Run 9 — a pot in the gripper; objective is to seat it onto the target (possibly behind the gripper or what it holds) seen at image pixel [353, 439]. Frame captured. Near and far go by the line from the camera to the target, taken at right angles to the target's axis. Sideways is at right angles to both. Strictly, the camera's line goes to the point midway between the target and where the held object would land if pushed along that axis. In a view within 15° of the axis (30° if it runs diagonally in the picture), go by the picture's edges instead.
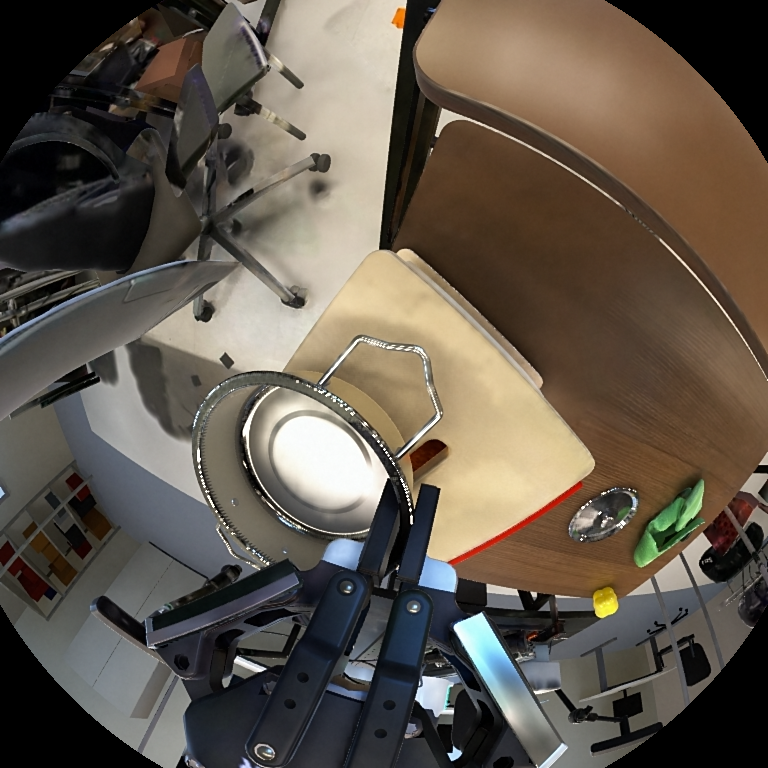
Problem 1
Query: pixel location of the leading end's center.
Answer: (317, 465)
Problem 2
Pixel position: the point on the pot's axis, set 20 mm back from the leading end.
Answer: (296, 487)
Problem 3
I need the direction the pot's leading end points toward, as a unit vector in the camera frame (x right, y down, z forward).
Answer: [0.25, -0.22, 0.94]
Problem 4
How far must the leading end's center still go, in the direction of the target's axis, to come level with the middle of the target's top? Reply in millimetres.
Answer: 13 mm
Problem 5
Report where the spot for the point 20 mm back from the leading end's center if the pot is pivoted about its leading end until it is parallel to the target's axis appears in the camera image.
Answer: (301, 495)
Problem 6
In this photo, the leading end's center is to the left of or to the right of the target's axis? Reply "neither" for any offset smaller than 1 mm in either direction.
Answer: left
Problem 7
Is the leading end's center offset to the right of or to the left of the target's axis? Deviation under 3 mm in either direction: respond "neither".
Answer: left
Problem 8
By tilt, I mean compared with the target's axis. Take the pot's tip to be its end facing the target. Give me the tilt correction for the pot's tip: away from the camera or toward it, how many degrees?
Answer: Toward the camera, 8°
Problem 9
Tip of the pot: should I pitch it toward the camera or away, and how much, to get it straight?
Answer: Toward, 8°
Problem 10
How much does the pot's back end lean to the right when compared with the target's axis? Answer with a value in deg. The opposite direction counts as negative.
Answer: -9
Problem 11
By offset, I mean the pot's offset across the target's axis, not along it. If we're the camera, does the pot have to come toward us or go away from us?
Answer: toward us
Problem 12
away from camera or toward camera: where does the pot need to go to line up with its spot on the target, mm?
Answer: toward camera, 12 mm
